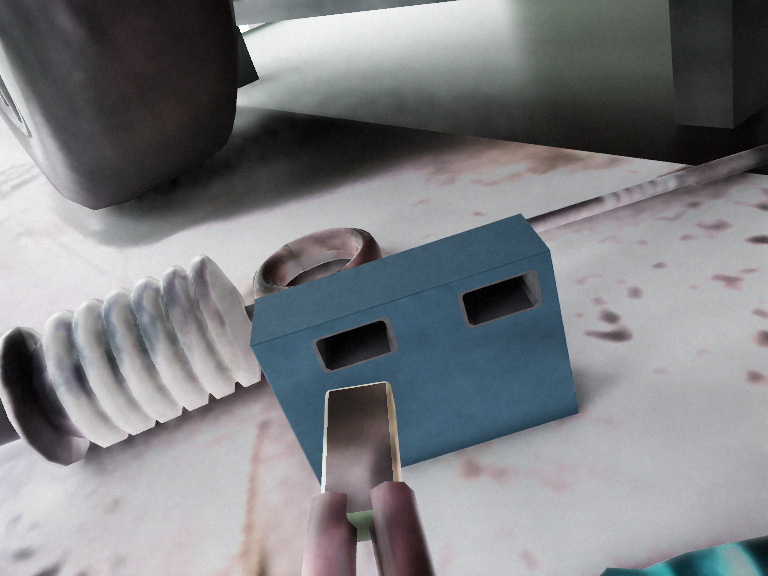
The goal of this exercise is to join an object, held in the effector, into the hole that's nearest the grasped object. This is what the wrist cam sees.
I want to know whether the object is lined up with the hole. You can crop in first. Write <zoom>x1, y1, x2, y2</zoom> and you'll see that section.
<zoom>100, 146, 530, 576</zoom>
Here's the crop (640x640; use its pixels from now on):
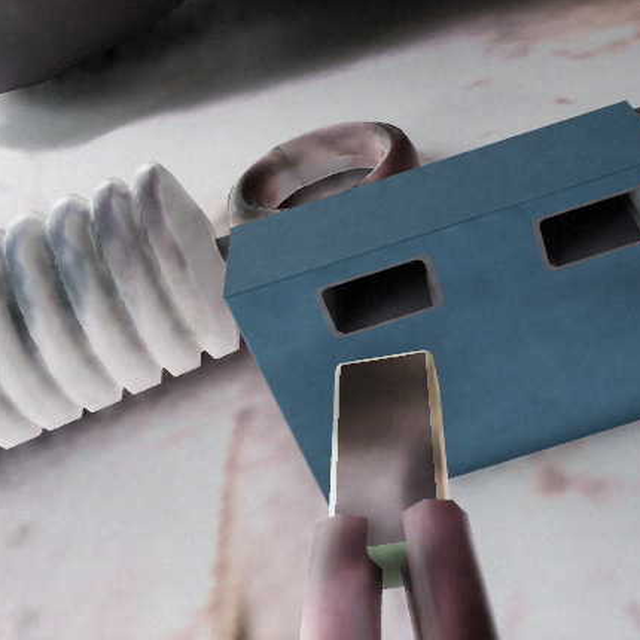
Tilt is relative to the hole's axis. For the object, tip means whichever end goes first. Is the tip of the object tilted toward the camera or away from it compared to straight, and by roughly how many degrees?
Toward the camera, 2°
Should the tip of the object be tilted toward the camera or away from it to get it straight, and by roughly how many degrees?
Away from the camera, 2°
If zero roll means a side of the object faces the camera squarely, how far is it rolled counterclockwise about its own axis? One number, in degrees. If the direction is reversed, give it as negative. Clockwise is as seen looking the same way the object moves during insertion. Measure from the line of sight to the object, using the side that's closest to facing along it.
+5
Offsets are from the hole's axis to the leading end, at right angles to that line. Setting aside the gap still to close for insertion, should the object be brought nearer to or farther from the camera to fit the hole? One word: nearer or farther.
nearer
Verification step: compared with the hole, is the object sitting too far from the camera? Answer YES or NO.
YES
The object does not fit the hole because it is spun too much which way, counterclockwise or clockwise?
clockwise
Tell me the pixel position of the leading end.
[383, 372]
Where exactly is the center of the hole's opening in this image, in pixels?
[380, 297]
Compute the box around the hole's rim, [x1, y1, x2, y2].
[319, 257, 439, 336]
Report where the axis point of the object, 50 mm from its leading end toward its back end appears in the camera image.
[408, 556]
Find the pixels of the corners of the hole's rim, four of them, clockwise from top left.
[319, 290], [422, 257], [439, 304], [339, 336]
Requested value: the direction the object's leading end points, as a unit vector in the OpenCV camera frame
[-0.13, -0.52, 0.84]
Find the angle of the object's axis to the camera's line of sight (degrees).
42 degrees
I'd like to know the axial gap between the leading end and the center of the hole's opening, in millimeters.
27.8 mm
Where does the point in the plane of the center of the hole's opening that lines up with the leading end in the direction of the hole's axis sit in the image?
[374, 302]
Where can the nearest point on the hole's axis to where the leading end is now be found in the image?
[390, 367]
